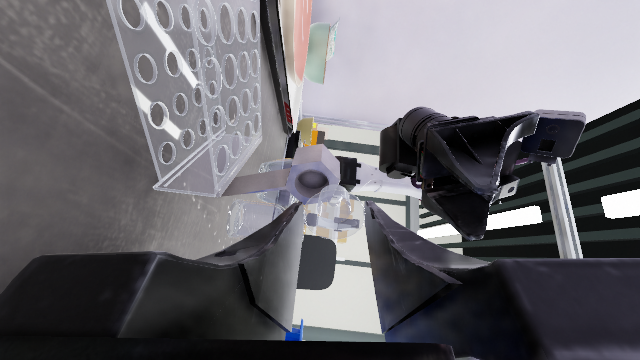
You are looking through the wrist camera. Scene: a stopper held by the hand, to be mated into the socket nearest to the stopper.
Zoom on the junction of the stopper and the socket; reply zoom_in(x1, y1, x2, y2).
zoom_in(280, 130, 410, 260)
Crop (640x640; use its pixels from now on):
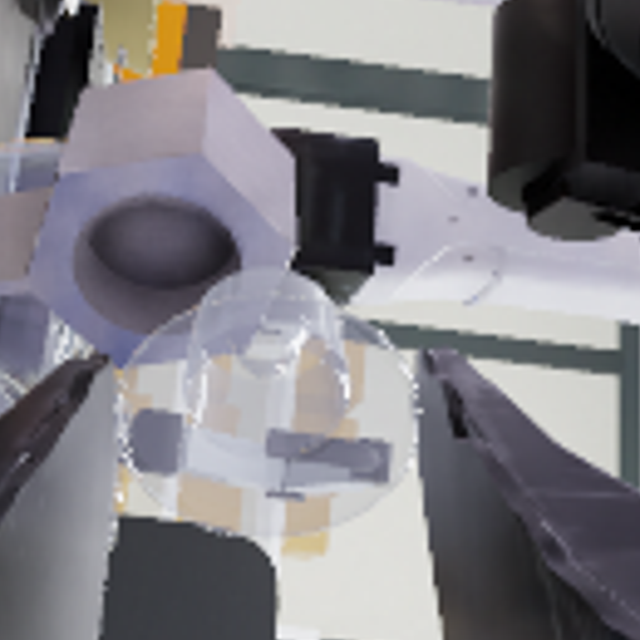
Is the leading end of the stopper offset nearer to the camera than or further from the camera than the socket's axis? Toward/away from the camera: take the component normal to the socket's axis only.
nearer
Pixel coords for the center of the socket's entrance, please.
[156, 267]
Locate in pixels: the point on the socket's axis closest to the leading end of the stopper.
[143, 361]
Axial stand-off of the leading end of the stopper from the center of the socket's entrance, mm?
24.1 mm
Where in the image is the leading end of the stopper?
[265, 325]
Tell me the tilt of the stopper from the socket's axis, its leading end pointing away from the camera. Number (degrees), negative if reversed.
0
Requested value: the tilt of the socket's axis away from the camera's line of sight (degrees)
34 degrees
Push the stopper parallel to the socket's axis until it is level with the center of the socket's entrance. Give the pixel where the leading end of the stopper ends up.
[265, 233]
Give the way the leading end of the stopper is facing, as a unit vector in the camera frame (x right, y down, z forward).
[0.04, -0.55, 0.83]
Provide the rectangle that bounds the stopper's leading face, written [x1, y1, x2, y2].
[194, 266, 337, 380]
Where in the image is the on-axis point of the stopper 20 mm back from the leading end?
[266, 421]
